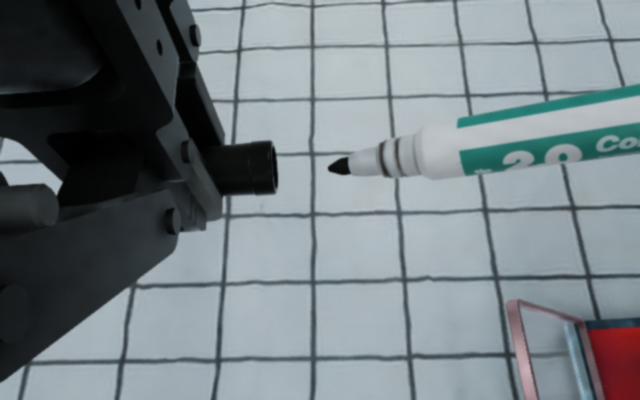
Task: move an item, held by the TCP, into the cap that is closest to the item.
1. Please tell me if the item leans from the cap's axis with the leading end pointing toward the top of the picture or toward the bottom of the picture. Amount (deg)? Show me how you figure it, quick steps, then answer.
Leading end at [328, 168]
50 mm back along its center line: [498, 141]
If it were straight, that would be at [490, 157]
The difference has a component of 14.8 px toward the top of the picture
At about 3.5 px/mm, that's 14.8 / 3.5 = 4.2 mm
Its back end leans asin(4.2 / 50) = 5° that way, so its leading end points toward the bottom of the picture
So: 5° down
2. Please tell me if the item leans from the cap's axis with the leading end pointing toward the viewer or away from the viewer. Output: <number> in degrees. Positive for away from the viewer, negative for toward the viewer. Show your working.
If it were straight, the item would be seen about 90° from end-on
It's seen about 66° from end-on
Its back end leans 90 - 66 = 24° toward the viewer, so its leading end points away from the viewer
So: 24
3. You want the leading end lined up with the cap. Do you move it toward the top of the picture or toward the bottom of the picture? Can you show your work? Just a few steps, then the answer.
Leading end at [328, 168], cap at [274, 167]
Gap along the axis ≈ 15.8 mm
Pushed straight in, it lands at [277, 172]
Its miss has a component of 5.2 px toward the bottom of the picture
Scale that way ≈ 3.31 px/mm
Offset = 5.2 / 3.31 = 1.6 mm
So: up
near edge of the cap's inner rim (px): [272, 167]
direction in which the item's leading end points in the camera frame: [-0.90, 0.12, 0.43]
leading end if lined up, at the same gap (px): [328, 163]
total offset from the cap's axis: 7.4 mm
